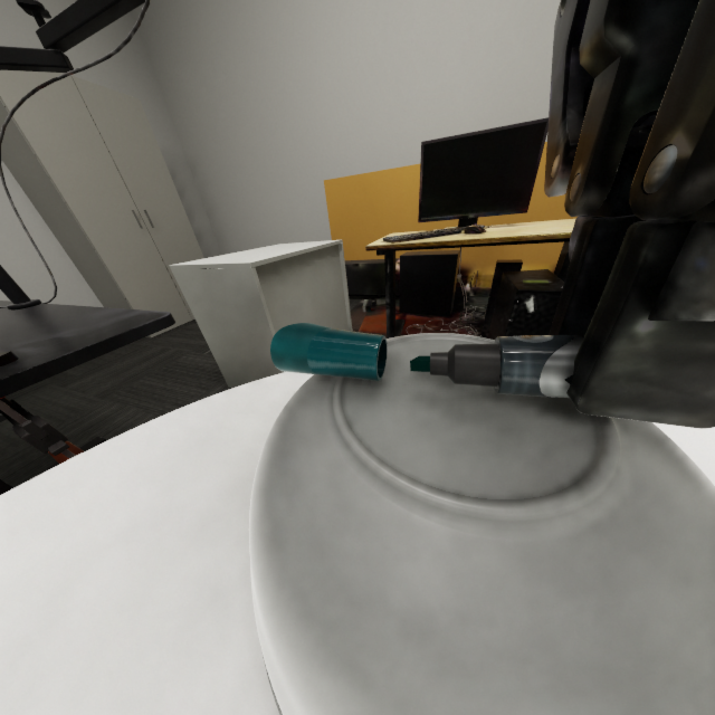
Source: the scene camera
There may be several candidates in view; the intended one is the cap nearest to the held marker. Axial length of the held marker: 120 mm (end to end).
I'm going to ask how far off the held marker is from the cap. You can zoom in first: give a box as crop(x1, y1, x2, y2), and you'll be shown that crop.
crop(320, 270, 530, 480)
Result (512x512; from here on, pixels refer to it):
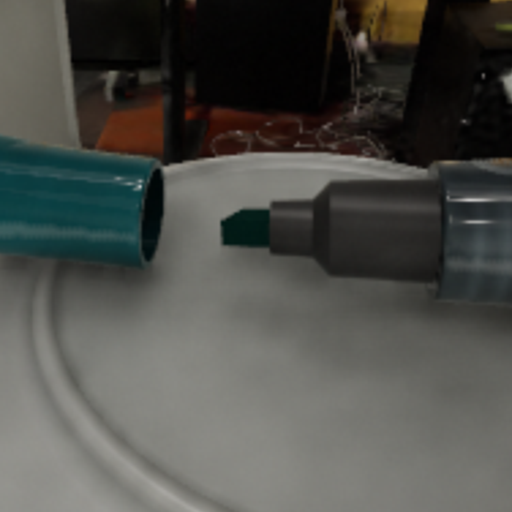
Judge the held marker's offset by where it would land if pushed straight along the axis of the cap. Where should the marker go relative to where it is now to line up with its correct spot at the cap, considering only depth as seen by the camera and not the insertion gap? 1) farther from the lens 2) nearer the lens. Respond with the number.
1
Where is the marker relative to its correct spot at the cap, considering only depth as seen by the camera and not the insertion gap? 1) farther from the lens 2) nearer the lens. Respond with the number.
2
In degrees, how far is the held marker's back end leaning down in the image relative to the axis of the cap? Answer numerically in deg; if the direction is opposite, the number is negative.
-6
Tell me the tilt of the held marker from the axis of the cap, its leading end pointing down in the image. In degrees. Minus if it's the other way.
6
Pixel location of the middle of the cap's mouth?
[153, 214]
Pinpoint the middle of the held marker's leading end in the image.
[223, 229]
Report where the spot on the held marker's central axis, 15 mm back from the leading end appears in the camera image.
[346, 231]
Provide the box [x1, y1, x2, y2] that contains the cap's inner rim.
[141, 167, 163, 261]
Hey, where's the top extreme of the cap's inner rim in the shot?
[158, 167]
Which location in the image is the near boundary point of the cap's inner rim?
[142, 213]
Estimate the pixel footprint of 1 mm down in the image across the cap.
6.9
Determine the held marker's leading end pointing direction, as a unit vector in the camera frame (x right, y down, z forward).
[-0.92, -0.01, 0.39]
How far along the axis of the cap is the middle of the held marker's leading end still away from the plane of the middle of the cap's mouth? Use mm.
10.3 mm
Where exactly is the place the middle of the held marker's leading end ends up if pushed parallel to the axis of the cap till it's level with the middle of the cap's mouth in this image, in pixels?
[148, 220]
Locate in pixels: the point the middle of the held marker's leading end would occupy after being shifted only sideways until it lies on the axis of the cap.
[225, 223]
